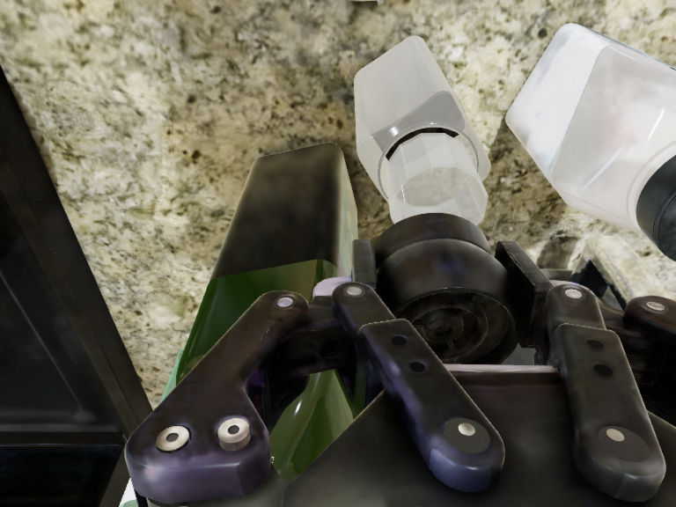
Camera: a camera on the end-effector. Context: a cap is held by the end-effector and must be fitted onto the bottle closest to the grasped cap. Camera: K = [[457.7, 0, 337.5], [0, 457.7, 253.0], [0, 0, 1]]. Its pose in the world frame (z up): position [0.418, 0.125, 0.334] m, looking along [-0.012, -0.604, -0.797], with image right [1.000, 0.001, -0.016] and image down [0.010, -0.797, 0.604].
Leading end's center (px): (427, 262)
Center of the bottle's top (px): (438, 207)
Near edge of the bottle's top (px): (428, 165)
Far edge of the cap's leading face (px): (439, 303)
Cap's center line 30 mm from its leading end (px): (441, 320)
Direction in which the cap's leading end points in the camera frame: [0.00, -0.63, 0.78]
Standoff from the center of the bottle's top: 29 mm
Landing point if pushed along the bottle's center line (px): (418, 222)

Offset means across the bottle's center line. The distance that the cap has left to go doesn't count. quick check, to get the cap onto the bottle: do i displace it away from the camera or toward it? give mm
toward the camera, 5 mm

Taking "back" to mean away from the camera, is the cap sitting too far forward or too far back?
too far back

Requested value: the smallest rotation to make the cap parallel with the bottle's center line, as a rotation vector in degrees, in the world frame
[-2, -1, 0]

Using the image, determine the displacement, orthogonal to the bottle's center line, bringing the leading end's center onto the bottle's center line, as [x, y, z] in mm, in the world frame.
[7.9, 7.6, 0.0]

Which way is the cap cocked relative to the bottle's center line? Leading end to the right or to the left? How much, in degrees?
0°

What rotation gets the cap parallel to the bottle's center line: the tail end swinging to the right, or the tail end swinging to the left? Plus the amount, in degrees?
0°

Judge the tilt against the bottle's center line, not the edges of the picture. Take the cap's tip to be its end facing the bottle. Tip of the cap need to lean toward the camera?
No

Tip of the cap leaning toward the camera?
Yes

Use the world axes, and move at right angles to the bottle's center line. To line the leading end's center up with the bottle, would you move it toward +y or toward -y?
+y

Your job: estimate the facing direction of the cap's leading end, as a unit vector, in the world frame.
[-0.02, 0.03, -1.00]
